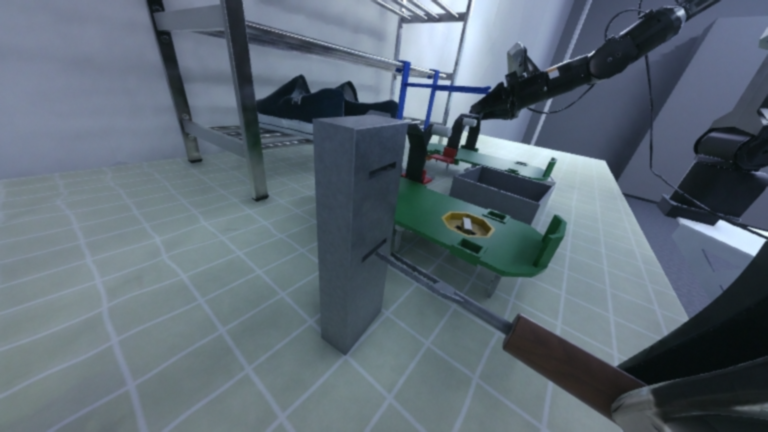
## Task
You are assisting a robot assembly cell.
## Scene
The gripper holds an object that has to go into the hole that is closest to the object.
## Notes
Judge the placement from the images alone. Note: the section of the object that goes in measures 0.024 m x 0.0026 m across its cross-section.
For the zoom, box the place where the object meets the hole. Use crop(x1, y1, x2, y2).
crop(340, 182, 590, 432)
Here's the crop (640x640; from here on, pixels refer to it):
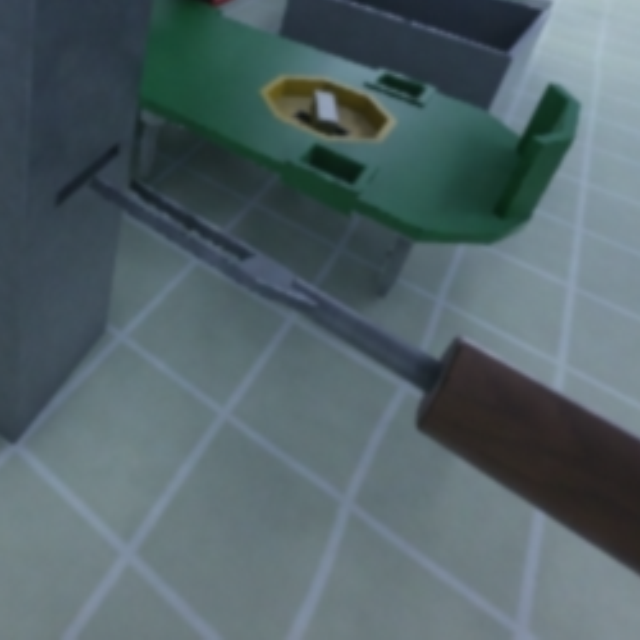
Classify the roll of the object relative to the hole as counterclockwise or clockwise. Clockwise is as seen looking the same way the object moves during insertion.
Clockwise
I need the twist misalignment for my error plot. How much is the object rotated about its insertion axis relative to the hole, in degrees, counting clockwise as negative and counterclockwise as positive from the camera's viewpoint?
-31°
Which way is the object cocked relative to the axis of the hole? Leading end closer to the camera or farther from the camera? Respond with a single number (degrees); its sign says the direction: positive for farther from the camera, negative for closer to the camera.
3
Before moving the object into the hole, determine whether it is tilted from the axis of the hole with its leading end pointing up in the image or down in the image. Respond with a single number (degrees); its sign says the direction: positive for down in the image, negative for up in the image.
-5
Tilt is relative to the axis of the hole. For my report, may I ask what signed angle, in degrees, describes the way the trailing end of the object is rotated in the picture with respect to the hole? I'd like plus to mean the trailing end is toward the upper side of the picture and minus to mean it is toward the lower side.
-5°
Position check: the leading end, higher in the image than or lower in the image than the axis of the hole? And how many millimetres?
Higher, 0.2 mm
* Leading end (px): (112, 182)
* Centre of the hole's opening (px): (89, 172)
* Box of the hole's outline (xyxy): [57, 142, 118, 206]
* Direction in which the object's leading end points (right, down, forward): [-0.78, -0.40, 0.48]
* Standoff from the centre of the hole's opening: 6.1 mm
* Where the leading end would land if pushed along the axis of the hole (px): (90, 171)
